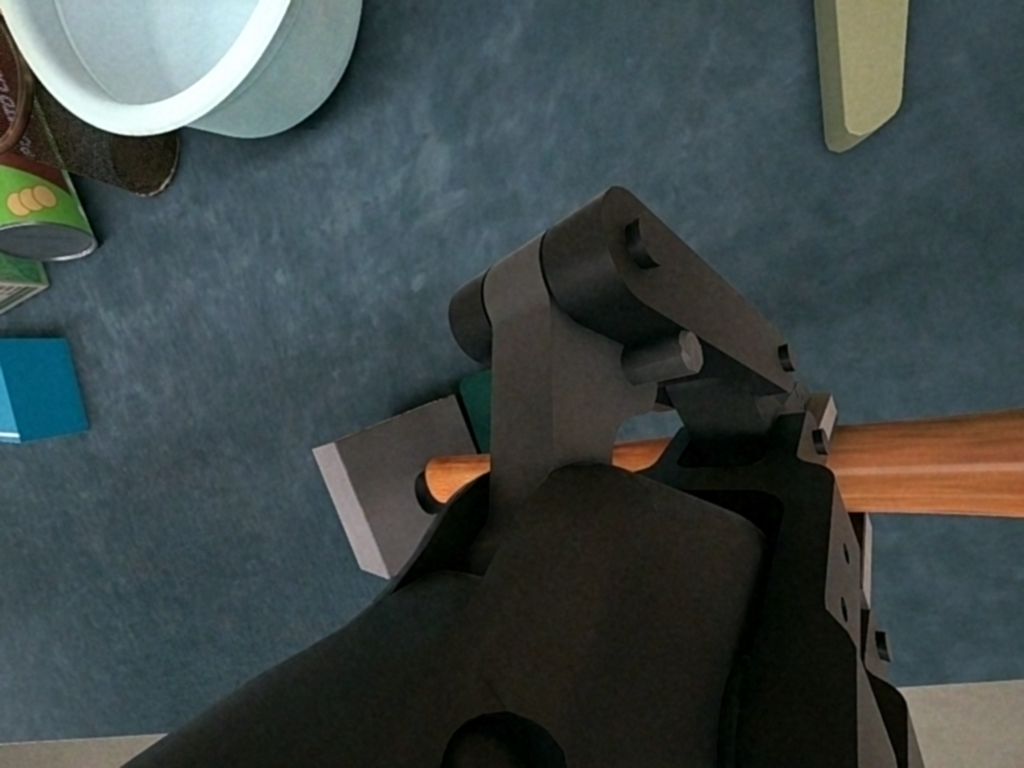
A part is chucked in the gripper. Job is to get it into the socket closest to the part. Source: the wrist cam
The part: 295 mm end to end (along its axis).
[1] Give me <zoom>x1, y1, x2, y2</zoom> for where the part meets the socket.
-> <zoom>360, 410, 490, 540</zoom>
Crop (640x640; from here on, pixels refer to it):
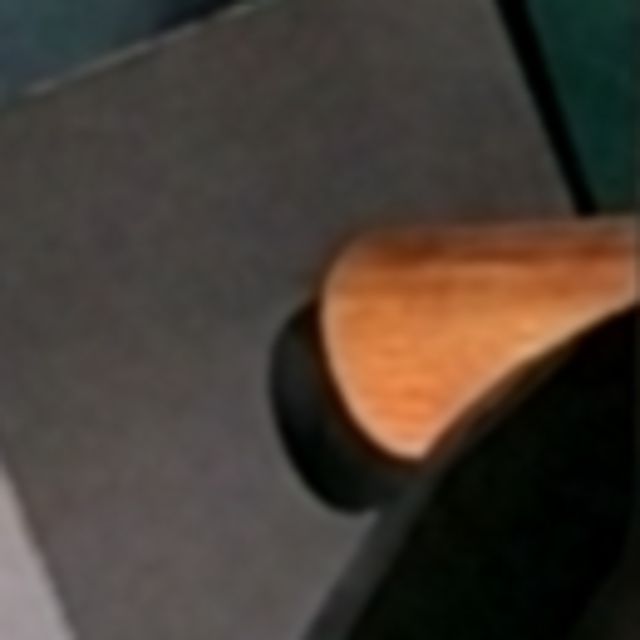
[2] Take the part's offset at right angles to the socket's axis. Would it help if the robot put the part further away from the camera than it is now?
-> Yes
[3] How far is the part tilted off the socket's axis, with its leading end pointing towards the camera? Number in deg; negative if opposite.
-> 1.1
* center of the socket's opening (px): (347, 404)
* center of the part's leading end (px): (393, 341)
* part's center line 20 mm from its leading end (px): (484, 338)
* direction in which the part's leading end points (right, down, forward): [-0.67, 0.20, 0.71]
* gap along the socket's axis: 19.1 mm
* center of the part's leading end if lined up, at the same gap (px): (422, 403)
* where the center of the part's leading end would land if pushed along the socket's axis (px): (319, 346)
